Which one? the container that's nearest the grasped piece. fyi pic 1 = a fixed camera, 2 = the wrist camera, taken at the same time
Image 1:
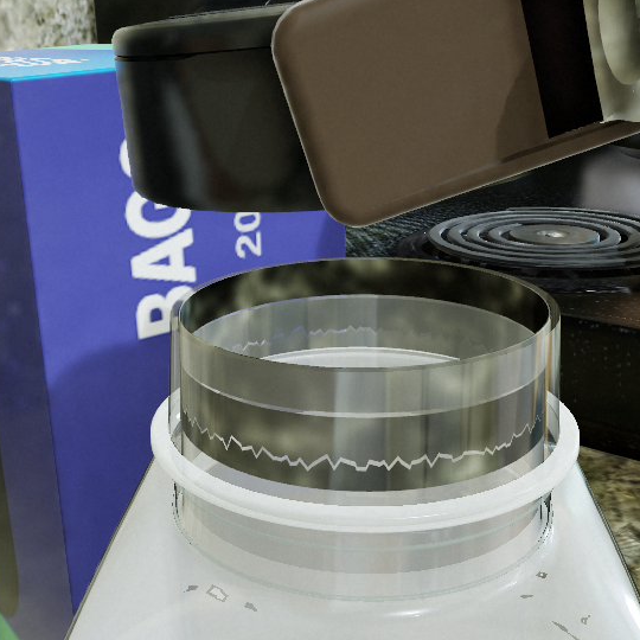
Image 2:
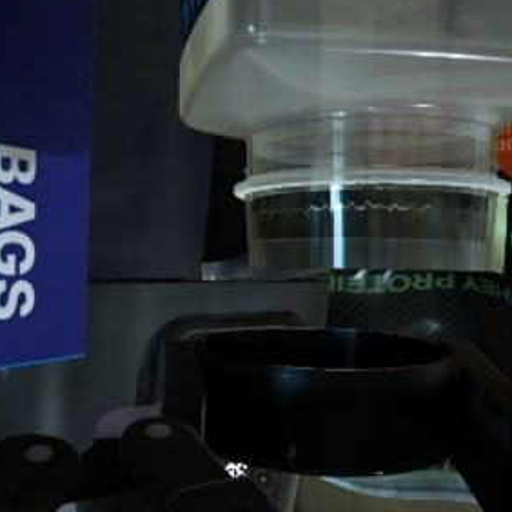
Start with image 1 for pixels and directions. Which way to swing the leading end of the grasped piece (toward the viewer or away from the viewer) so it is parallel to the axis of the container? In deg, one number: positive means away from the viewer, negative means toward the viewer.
-1

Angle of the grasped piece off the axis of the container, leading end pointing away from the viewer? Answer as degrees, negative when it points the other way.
1
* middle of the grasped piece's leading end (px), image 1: [342, 163]
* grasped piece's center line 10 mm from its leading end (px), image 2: [319, 392]
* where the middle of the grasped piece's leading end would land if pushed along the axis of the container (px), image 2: [321, 268]
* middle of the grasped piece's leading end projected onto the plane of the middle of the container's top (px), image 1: [341, 285]
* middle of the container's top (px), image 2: [365, 269]
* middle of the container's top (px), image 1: [359, 304]

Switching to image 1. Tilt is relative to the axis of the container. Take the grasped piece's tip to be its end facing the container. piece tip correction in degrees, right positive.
-3

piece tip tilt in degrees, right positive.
3

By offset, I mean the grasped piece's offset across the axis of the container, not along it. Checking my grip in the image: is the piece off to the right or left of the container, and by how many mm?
Left, 2.4 mm

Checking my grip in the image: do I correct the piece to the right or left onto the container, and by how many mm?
Right, 2.4 mm
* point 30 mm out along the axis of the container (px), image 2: [364, 412]
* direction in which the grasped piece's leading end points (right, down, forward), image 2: [0.01, -1.00, -0.04]

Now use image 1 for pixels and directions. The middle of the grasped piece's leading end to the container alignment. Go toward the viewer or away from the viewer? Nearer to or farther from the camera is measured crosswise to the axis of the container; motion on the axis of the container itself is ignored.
toward
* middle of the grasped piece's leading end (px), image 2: [320, 345]
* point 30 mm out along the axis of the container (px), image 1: [362, 53]

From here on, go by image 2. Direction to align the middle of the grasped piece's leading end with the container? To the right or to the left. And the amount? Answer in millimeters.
right, 9.1 mm

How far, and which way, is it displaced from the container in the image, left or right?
9.1 mm left
